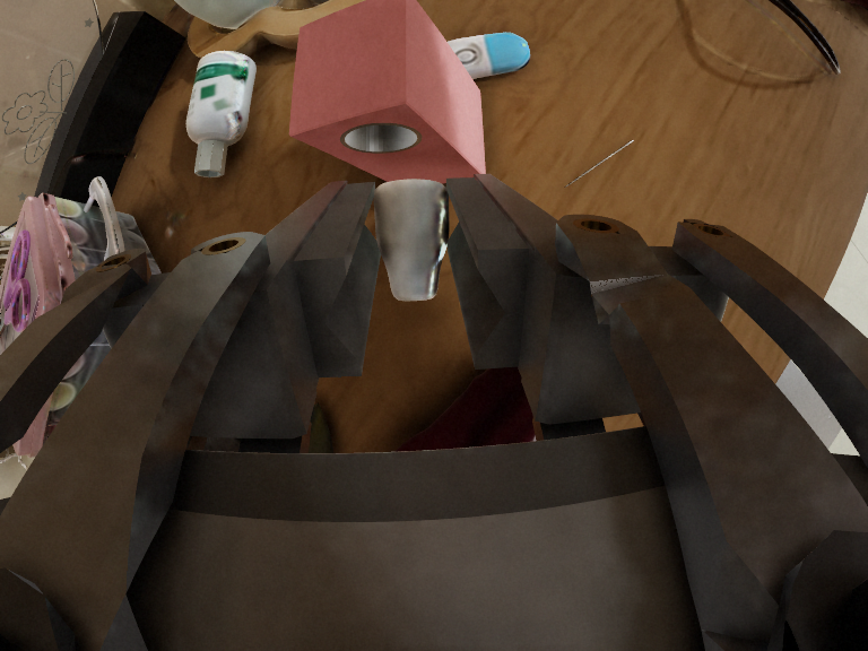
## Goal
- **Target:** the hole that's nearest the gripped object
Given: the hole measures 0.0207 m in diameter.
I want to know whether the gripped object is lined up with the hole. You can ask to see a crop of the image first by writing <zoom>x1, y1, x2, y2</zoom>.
<zoom>290, 40, 580, 330</zoom>
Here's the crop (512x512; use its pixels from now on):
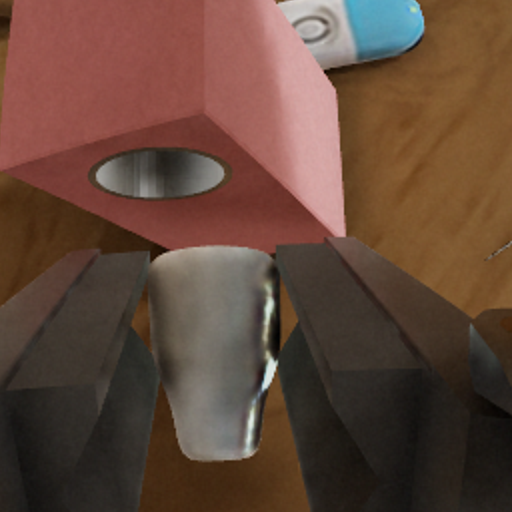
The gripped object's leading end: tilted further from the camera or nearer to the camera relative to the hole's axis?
nearer
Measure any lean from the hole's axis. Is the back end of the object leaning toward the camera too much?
No
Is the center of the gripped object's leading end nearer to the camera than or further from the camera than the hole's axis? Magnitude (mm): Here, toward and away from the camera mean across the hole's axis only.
nearer, 6.3 mm
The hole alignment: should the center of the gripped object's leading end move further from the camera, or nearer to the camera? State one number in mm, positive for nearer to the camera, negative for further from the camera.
-6.3
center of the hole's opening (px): [160, 175]
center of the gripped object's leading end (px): [212, 259]
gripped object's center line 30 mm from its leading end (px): [217, 458]
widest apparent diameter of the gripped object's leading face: 130 px
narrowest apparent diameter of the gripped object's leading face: 30 px
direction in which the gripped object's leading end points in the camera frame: [-0.02, -0.99, -0.10]
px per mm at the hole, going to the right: 6.2
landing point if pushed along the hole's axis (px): [211, 159]
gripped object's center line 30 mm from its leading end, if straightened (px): [217, 458]
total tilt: 3 degrees
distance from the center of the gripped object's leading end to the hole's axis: 10.2 mm
